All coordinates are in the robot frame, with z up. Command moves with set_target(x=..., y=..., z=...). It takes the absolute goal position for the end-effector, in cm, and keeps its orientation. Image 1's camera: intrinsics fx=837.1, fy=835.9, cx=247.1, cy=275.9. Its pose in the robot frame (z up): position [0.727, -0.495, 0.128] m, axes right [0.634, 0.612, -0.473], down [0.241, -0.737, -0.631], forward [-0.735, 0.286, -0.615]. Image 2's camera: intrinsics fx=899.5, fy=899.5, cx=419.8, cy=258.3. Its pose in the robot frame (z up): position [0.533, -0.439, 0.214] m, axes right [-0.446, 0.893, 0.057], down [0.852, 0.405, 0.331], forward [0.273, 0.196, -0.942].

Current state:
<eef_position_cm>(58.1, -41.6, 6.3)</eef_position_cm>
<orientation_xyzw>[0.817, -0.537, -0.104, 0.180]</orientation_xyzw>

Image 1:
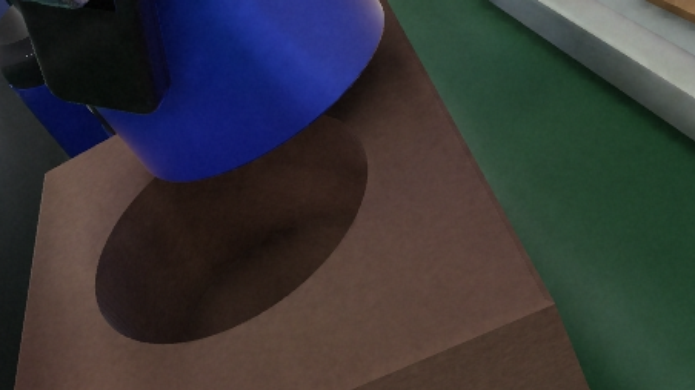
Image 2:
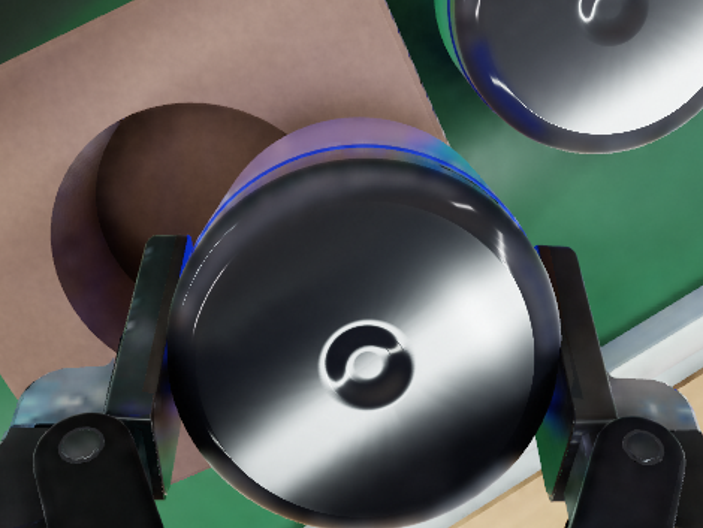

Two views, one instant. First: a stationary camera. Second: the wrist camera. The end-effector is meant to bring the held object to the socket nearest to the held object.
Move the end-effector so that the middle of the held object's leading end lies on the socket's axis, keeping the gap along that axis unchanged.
set_target(x=59.4, y=-44.6, z=6.3)
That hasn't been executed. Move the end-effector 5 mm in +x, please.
set_target(x=58.6, y=-41.6, z=6.3)
